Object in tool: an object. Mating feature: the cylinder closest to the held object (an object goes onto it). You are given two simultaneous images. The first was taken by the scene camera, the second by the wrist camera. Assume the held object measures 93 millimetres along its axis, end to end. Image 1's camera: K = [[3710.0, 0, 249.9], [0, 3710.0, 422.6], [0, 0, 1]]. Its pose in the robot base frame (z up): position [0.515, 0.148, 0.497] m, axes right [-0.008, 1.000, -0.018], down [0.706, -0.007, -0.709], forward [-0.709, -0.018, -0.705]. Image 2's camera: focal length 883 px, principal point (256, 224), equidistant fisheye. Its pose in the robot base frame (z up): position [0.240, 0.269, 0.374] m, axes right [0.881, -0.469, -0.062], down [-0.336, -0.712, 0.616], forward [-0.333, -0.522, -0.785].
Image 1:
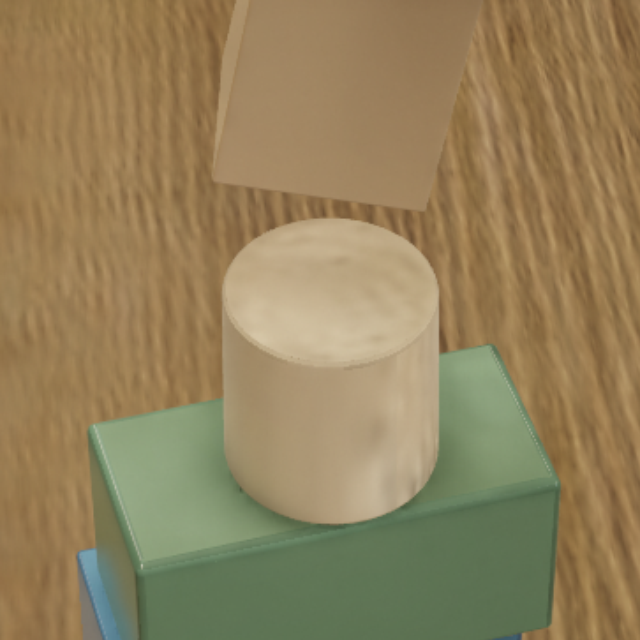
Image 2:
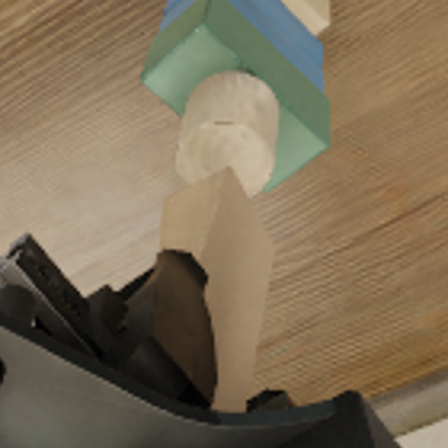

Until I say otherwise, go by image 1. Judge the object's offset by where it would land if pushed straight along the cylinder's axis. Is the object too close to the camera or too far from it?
Too close
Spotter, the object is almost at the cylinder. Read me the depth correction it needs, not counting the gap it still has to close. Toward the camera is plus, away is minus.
-1.8 mm
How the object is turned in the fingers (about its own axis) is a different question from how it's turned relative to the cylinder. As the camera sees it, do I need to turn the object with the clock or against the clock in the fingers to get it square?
against
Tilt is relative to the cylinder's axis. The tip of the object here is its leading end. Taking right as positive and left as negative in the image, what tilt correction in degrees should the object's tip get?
10°
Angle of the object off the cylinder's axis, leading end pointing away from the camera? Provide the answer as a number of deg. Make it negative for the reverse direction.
8
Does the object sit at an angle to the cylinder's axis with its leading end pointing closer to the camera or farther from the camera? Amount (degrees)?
8 deg farther
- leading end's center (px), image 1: (321, 143)
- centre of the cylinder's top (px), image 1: (329, 287)
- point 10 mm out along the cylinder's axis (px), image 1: (329, 231)
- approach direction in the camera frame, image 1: [0.02, 0.71, 0.71]
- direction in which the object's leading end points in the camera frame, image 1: [-0.16, 0.59, 0.79]
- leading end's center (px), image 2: (222, 220)
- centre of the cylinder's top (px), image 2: (224, 164)
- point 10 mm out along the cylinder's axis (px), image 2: (221, 184)
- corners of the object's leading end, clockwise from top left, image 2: (168, 192), (231, 164), (276, 248), (215, 274)
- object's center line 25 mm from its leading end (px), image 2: (217, 264)
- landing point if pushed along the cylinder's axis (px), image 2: (231, 165)
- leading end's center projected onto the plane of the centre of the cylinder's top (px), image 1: (322, 296)
